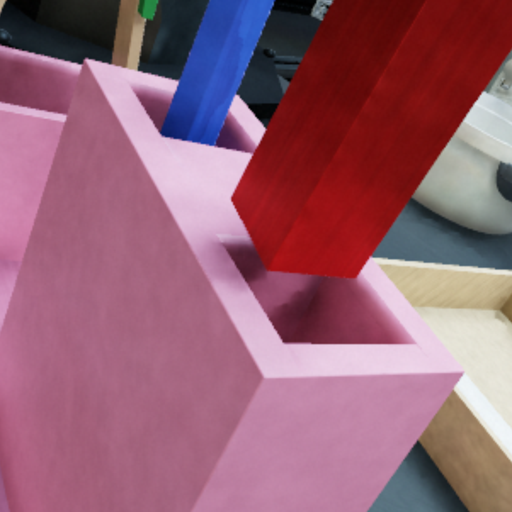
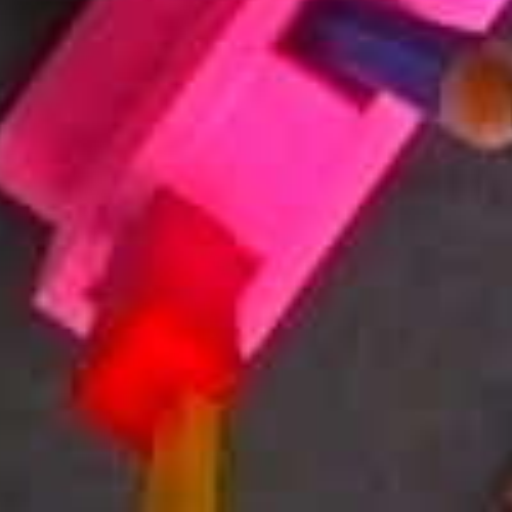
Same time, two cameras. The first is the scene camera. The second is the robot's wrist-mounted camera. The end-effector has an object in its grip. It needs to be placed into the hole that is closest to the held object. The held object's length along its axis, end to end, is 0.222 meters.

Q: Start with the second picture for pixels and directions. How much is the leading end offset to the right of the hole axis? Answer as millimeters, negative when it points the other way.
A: 0.0
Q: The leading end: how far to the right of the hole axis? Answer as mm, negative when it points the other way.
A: 0.0
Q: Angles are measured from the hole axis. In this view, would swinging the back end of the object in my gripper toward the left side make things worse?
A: Yes
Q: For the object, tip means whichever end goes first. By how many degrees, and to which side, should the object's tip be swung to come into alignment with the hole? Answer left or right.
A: 3 degrees, left
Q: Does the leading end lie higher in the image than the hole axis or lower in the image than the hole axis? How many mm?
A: Higher, 6.3 mm
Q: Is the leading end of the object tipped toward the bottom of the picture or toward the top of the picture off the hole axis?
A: Up
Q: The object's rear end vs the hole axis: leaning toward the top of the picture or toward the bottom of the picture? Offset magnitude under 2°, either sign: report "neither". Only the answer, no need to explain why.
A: Down
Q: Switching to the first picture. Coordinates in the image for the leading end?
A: (292, 239)
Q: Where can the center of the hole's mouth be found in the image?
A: (316, 288)
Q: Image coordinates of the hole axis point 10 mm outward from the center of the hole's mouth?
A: (347, 231)
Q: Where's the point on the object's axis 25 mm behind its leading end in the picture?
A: (382, 88)
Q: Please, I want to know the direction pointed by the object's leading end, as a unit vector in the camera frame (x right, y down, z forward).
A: [-0.46, 0.73, 0.50]
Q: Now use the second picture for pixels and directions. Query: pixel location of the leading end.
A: (174, 244)
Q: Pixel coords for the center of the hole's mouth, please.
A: (174, 276)
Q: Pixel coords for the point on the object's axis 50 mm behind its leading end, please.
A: (158, 359)
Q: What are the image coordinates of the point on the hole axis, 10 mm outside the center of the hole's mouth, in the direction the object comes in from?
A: (175, 291)
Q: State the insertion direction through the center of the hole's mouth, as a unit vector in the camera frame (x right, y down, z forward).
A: [-0.09, -0.07, 0.99]
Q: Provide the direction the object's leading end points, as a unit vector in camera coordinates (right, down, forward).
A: [-0.03, -0.15, 0.99]
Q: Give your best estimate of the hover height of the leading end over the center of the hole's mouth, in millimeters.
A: 4.5 mm
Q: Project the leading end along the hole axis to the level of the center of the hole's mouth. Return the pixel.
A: (173, 238)
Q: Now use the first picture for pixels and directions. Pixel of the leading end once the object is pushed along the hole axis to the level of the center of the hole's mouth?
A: (279, 264)
